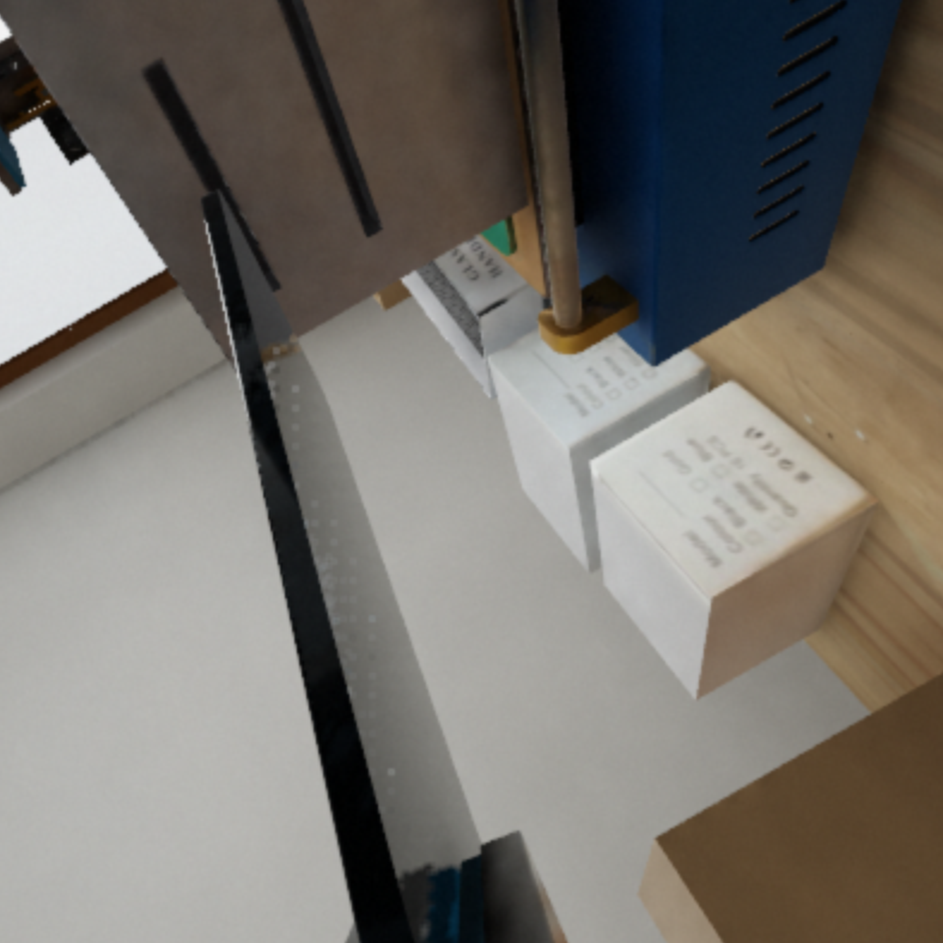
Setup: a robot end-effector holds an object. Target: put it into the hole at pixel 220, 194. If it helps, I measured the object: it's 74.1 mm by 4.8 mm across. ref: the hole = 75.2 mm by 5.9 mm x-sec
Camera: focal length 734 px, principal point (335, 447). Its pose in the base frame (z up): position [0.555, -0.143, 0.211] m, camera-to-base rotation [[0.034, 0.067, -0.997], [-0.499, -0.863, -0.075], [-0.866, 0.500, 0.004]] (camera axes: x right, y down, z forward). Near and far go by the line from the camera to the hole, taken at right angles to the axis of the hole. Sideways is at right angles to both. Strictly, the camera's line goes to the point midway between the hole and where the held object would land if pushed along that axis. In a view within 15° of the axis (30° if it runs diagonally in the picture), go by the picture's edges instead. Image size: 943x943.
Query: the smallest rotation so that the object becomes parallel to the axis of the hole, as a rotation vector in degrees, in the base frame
[6, 5, -6]
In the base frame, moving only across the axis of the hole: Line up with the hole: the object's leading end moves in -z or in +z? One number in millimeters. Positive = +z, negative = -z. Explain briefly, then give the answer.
Move right ≈ 4.5 mm, along [0.03, 0.03, -1.00]
Move away from the camera ≈ -20.0 mm, along [-0.71, -0.71, -0.04]
z: 4.5 × -1.0 + -20.0 × -0.04 = -3.7 mm
Answer: -3.7
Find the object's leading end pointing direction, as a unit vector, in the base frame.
[-0.77, 0.63, -0.14]
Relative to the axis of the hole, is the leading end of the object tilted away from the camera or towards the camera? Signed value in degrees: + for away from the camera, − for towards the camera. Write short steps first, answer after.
Leading end at (268, 303)
50 mm back along its center line: (303, 418)
If it were straight, that would be at (338, 419)
The difference has a component of 16.4 px towards the camera
At about 3.01 px/mm, that's 16.4 / 3.01 = 5.4 mm
Its tail end leans asin(5.4 / 50) = 6° that way, so its leading end points away from the camera
Answer: 6
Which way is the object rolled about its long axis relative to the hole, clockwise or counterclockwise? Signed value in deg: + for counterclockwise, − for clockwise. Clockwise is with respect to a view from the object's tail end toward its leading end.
-1
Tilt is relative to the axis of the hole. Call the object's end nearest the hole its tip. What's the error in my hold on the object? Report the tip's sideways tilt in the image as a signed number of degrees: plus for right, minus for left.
7°
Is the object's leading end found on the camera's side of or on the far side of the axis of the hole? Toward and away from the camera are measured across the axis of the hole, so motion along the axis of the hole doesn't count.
Far side
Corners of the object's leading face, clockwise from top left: (202, 198), (220, 189), (321, 386), (307, 393)
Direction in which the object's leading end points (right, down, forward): [-0.22, -0.66, 0.72]
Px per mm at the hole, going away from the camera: 3.4
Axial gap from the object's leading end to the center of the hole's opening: 26.6 mm
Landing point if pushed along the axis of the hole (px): (240, 256)
